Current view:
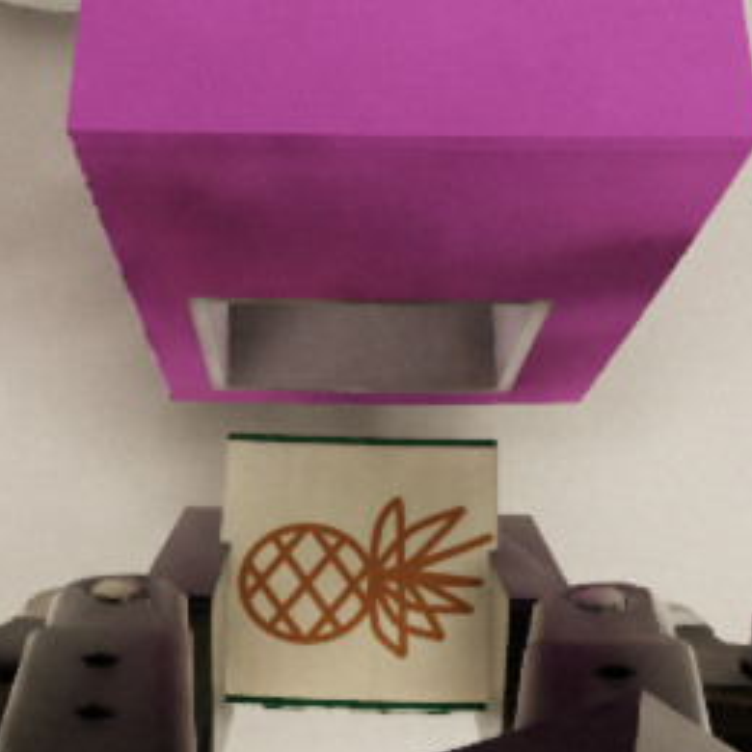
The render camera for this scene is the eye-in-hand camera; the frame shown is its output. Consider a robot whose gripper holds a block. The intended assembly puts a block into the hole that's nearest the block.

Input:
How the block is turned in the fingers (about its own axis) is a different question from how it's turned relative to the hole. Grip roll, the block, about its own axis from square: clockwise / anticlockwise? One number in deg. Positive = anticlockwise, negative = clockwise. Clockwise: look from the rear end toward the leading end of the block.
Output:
1
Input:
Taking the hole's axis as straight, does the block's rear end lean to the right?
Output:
No
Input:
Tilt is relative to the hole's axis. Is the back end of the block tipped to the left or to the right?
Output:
left
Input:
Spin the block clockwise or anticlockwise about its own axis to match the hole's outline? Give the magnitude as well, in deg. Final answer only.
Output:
2° clockwise
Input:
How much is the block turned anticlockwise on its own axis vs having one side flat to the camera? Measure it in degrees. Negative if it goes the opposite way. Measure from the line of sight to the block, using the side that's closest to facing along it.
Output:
1
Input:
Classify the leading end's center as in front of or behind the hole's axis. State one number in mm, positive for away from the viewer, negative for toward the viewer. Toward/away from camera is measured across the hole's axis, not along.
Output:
12.2
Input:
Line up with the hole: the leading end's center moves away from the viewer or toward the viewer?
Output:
Toward
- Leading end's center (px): x=363, y=463
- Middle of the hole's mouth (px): x=365, y=351
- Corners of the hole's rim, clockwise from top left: x=204, y=302, x=536, y=304, x=496, y=389, x=224, y=386
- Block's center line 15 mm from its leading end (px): x=359, y=588
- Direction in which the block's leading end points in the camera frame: [0.04, -0.88, 0.48]
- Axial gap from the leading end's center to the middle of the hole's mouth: 10.4 mm
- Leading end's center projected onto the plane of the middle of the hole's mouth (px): x=364, y=379
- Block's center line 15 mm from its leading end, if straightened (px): x=363, y=588
